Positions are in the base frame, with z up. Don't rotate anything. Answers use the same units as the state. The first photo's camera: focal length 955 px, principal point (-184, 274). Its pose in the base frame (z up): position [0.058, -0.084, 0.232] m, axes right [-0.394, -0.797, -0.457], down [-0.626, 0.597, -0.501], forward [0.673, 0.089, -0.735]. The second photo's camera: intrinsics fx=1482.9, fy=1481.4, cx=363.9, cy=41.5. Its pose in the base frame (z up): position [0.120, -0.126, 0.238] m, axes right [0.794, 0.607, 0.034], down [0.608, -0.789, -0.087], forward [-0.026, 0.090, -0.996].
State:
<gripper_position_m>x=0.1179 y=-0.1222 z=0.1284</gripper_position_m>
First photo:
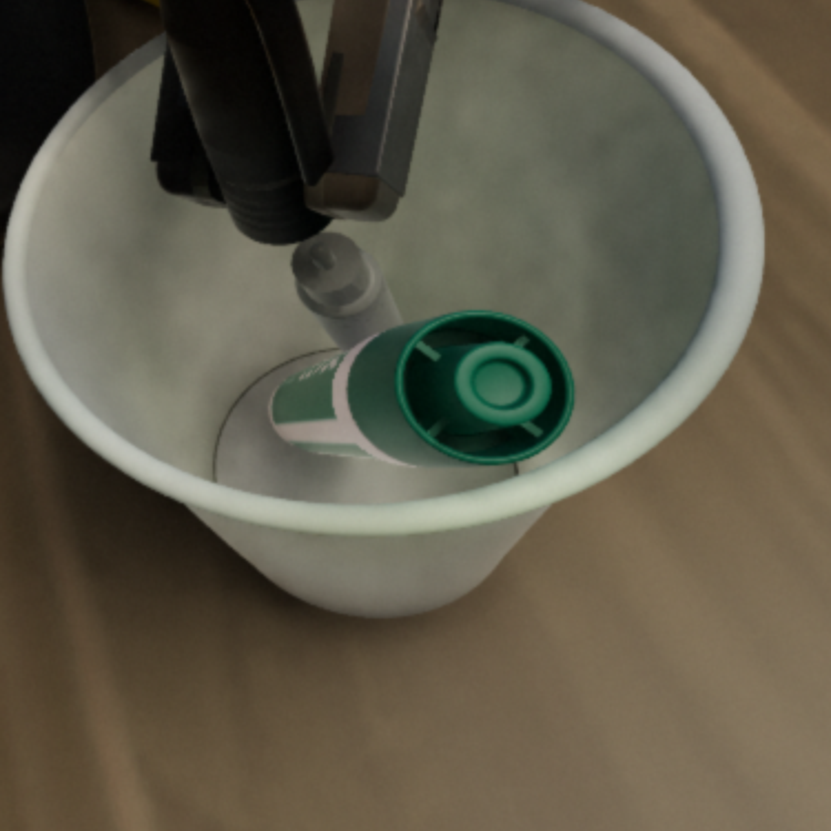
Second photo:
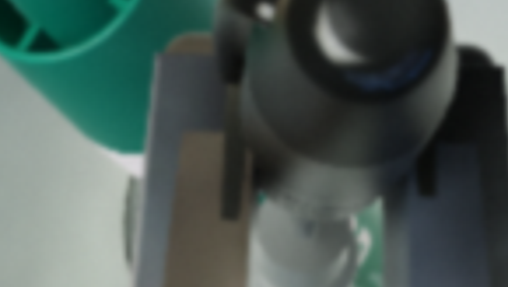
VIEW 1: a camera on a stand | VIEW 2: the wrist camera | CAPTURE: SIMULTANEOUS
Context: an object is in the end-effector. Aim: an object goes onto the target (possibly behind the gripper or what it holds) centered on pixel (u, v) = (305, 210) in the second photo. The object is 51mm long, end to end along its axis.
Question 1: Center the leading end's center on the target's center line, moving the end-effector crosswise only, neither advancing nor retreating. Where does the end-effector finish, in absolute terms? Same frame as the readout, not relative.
x=0.1202 y=-0.1277 z=0.1284
